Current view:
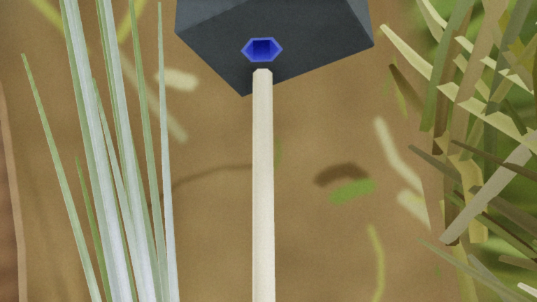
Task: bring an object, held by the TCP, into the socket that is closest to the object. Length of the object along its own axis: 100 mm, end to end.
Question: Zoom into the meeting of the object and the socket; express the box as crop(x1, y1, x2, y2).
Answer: crop(180, 0, 360, 180)
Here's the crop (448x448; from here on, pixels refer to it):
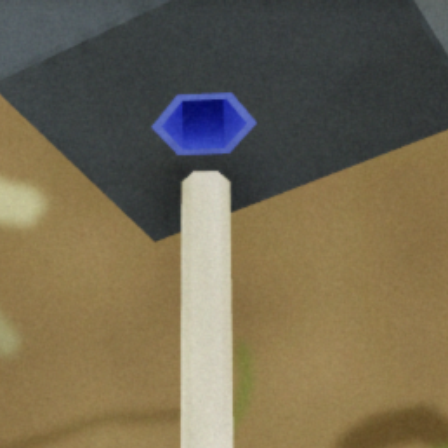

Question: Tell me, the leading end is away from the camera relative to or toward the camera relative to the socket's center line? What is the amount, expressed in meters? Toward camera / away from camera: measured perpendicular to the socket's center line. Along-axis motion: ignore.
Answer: Away, 0.0047 m

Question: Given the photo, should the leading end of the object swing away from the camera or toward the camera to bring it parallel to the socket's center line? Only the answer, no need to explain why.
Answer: Away
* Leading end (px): (205, 182)
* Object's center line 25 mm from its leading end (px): (207, 419)
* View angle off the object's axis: 60.3 degrees
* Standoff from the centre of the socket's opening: 0.0033 m
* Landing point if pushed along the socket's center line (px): (205, 156)
